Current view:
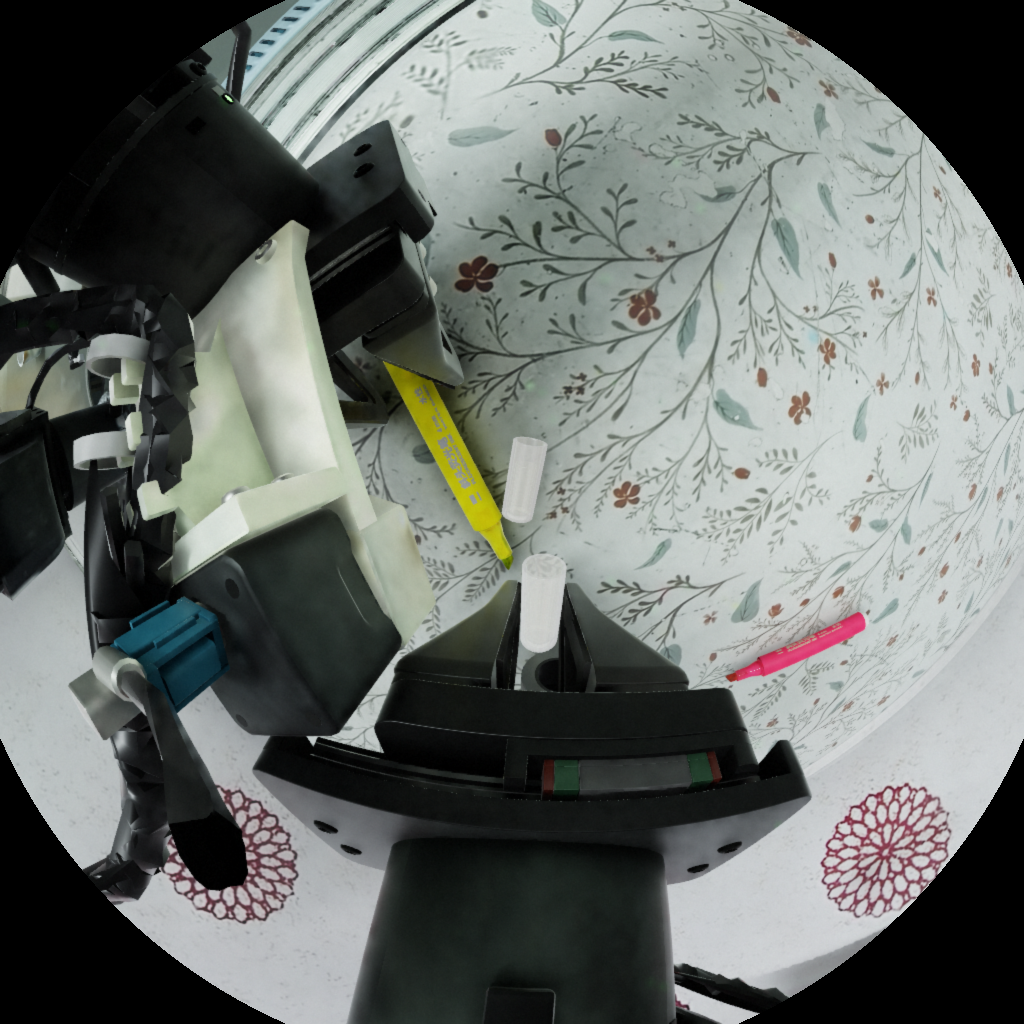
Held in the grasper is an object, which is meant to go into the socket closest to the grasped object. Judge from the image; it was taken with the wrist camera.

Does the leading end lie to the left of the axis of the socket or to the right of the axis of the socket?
left
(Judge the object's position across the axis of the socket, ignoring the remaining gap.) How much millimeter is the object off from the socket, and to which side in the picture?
10.3 mm to the left
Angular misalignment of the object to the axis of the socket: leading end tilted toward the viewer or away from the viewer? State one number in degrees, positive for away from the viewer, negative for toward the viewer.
3
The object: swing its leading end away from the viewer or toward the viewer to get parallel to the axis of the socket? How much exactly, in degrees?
3° toward
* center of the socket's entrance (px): [559, 675]
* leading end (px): [538, 639]
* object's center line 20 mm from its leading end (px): [541, 602]
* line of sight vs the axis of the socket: 41°
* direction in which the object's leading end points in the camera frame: [-0.01, 0.88, 0.47]
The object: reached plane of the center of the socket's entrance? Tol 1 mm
no
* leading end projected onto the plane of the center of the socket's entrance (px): [535, 673]
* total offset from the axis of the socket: 10.3 mm
